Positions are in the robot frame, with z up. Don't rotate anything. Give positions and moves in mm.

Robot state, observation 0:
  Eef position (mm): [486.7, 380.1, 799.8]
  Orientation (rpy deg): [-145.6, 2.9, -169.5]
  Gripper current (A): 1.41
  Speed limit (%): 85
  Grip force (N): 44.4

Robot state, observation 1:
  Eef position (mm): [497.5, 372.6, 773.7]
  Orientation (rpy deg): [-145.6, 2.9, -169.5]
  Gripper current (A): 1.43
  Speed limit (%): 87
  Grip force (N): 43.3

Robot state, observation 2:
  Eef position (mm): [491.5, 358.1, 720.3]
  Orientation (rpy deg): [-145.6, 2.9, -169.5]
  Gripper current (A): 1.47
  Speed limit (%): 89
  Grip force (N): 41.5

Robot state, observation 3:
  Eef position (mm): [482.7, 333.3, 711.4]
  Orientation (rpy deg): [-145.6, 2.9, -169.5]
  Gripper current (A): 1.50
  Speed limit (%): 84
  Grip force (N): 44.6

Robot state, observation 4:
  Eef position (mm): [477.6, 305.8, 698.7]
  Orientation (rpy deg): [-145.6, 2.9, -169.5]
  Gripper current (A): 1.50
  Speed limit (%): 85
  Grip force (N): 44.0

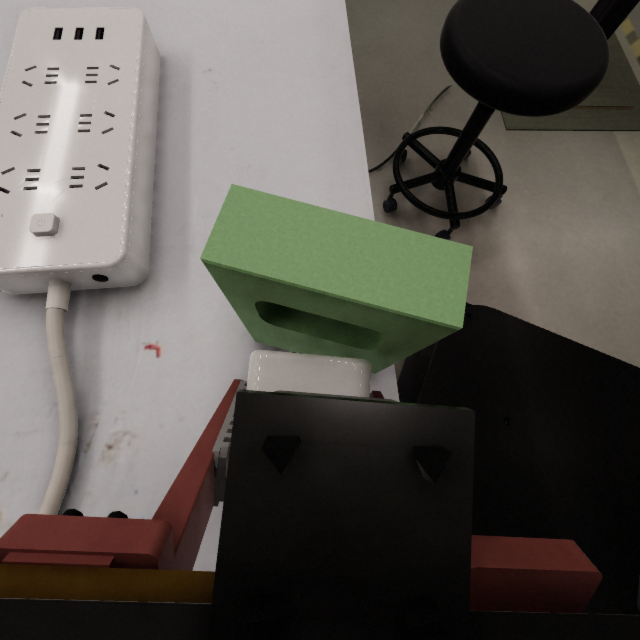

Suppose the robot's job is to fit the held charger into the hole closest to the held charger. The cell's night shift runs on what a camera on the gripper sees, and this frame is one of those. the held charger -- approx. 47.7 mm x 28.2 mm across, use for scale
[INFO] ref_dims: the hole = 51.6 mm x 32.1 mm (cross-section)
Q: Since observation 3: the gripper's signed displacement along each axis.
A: [-5.1, -27.5, -12.7]
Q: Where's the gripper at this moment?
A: [477.6, 305.8, 698.7]
